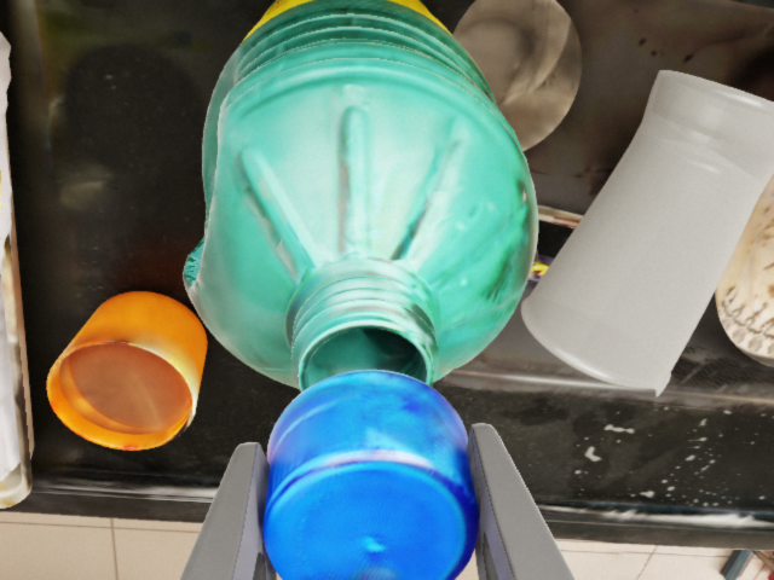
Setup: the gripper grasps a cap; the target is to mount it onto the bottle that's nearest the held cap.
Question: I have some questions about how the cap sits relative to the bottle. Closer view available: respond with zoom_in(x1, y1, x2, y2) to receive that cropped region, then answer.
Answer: zoom_in(180, 210, 550, 580)
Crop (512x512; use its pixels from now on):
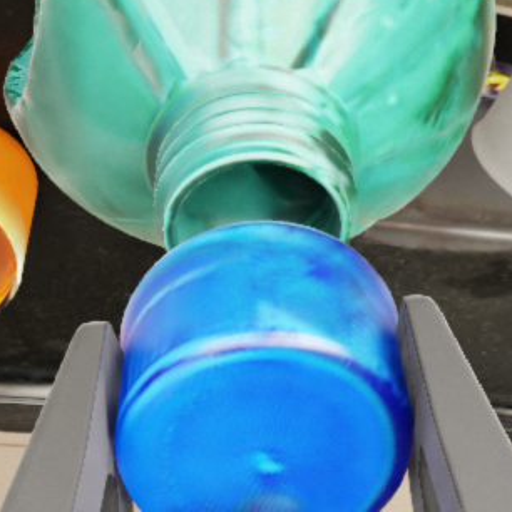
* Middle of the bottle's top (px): (258, 235)
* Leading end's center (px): (260, 333)
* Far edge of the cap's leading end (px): (266, 435)
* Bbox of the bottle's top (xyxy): [162, 157, 351, 304]
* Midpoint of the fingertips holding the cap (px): (258, 327)
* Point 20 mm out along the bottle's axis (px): (264, 339)
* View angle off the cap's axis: 39°
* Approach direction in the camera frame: [-0.06, -0.52, 0.85]
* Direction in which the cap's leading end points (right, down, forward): [-0.06, -0.42, 0.91]
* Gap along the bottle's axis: 17.3 mm
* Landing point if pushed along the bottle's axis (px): (256, 245)

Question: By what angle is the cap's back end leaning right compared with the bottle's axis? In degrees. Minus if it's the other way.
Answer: 0

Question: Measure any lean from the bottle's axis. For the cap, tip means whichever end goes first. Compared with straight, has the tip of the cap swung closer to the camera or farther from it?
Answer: farther

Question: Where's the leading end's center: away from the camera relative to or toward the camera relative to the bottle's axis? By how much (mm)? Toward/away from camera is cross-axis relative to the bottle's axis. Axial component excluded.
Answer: Away, 1.9 mm

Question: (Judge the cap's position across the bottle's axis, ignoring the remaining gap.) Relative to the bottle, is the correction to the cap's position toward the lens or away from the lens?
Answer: Toward the lens
